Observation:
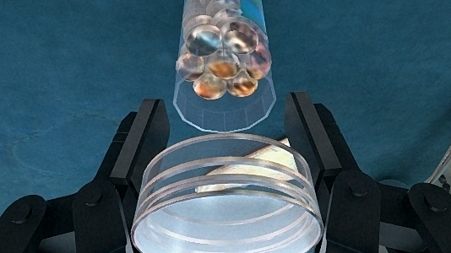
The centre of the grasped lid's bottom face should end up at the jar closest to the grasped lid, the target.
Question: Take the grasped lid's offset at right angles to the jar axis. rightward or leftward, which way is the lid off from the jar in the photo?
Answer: leftward
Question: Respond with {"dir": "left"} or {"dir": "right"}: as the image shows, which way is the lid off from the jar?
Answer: {"dir": "left"}
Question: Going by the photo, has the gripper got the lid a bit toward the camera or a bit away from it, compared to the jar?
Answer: A bit toward the camera, 8.9 mm.
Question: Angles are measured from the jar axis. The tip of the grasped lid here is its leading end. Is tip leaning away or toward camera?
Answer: away
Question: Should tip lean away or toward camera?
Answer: toward
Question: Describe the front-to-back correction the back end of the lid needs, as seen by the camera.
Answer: Leaning away from the camera
